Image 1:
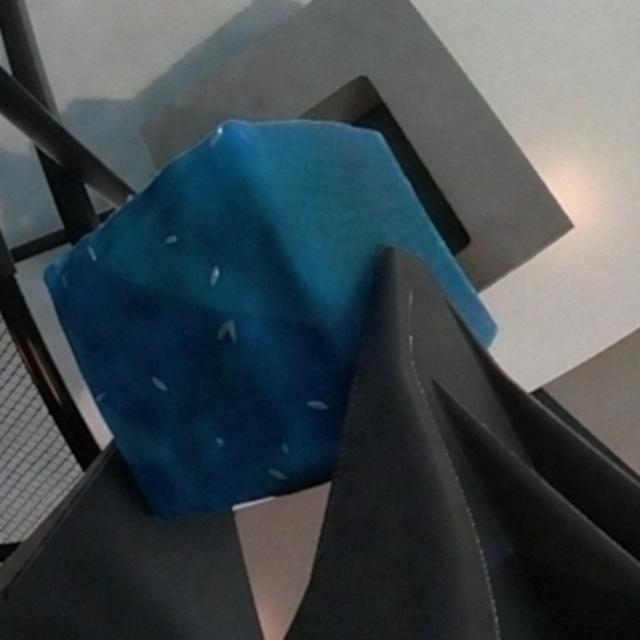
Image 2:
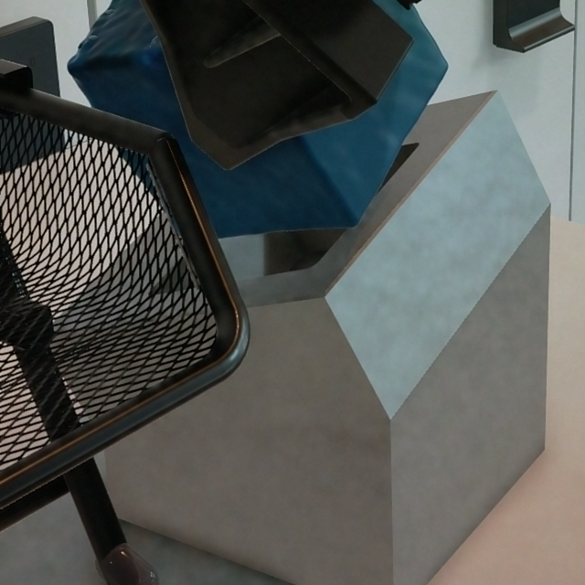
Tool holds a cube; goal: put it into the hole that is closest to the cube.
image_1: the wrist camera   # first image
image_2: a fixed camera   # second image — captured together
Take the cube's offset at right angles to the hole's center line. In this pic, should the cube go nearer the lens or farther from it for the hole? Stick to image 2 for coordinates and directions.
Farther
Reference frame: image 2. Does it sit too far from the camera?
No.
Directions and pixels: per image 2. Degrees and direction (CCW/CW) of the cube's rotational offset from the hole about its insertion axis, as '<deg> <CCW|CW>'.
3 CW
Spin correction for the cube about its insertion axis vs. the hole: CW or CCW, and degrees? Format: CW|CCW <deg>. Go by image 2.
CCW 3
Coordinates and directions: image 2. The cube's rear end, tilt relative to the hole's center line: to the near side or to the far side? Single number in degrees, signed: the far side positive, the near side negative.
-13
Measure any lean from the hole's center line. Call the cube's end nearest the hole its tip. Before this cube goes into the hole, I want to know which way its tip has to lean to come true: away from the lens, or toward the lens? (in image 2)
Toward the lens
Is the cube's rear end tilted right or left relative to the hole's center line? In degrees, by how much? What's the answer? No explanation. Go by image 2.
left, 5°
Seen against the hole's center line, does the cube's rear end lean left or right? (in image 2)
left
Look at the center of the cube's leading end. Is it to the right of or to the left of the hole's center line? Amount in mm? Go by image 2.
right, 15.3 mm
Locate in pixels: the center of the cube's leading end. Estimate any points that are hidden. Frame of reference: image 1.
(339, 286)
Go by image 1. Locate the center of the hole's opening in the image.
(325, 213)
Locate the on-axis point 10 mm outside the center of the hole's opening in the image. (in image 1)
(313, 209)
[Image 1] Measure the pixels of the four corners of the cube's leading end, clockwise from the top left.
(208, 239), (376, 122), (503, 333), (306, 423)
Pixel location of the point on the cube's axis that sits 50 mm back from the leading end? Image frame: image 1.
(212, 339)
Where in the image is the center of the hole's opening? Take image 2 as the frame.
(283, 218)
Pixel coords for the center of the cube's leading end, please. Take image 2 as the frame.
(315, 154)
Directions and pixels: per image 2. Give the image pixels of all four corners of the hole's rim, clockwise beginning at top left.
(260, 173), (423, 139), (311, 271), (142, 296)
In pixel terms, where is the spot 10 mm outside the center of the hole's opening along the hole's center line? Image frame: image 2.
(266, 187)
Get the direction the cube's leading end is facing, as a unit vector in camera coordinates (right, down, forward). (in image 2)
[0.48, 0.67, 0.57]
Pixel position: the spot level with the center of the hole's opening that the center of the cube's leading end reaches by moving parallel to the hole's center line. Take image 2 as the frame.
(344, 210)
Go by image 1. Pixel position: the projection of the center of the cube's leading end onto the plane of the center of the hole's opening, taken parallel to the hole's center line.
(358, 285)
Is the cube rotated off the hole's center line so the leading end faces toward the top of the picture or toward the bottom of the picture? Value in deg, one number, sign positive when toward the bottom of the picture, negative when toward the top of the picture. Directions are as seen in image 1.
-12
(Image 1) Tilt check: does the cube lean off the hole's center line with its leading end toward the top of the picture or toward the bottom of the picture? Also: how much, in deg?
up, 12°
